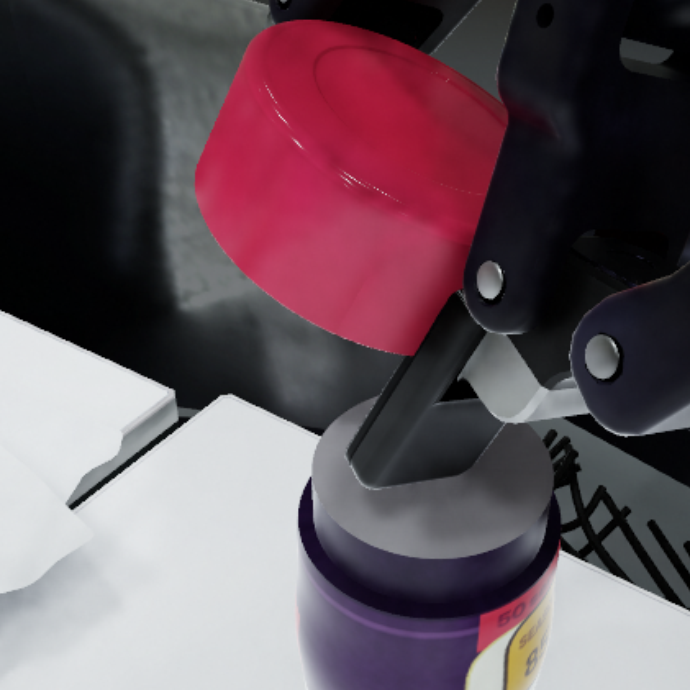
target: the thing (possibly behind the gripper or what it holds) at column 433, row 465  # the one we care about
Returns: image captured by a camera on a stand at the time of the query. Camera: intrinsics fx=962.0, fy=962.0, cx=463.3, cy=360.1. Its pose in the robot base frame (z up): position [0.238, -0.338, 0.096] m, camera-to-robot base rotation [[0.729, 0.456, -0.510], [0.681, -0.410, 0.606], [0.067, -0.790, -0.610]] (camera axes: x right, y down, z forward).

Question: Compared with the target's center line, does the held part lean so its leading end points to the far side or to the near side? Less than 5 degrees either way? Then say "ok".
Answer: ok

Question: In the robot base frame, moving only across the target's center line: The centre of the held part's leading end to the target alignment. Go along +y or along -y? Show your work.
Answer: Move right ≈ 12.8 mm, along [0.71, 0.71, 0.00]
Move to the far side ≈ -3.9 mm, along [-0.71, 0.71, 0.00]
y: 12.8 × 0.71 + -3.9 × 0.71 = 6.3 mm
Final answer: +y

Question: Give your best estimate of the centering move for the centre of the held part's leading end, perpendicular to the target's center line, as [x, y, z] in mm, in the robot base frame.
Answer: [11.8, 6.3, 0.0]

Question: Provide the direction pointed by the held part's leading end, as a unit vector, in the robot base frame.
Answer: [-0.32, -0.26, -0.91]

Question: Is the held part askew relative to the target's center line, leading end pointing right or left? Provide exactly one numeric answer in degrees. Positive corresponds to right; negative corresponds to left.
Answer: -24

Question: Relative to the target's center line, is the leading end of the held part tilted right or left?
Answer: left

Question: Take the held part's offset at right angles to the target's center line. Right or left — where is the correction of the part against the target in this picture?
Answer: Right

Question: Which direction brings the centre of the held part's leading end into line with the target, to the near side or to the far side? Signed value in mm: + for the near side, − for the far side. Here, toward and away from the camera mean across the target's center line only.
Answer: +3.9

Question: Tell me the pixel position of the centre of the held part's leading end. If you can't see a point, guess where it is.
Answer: (361, 235)

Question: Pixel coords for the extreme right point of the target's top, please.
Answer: (554, 468)

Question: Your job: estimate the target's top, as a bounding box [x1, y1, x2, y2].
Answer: [311, 388, 553, 558]

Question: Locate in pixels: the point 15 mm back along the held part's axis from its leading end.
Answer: (405, 154)

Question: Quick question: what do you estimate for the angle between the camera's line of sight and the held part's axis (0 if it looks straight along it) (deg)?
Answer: 59

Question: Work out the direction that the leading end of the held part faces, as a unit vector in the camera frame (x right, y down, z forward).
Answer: [-0.47, 0.68, 0.56]

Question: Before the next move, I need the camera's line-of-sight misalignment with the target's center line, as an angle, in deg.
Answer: 46

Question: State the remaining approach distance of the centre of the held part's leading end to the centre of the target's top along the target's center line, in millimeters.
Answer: 43.1 mm

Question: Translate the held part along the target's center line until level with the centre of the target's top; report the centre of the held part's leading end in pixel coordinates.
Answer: (360, 447)

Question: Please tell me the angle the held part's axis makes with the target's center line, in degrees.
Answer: 24
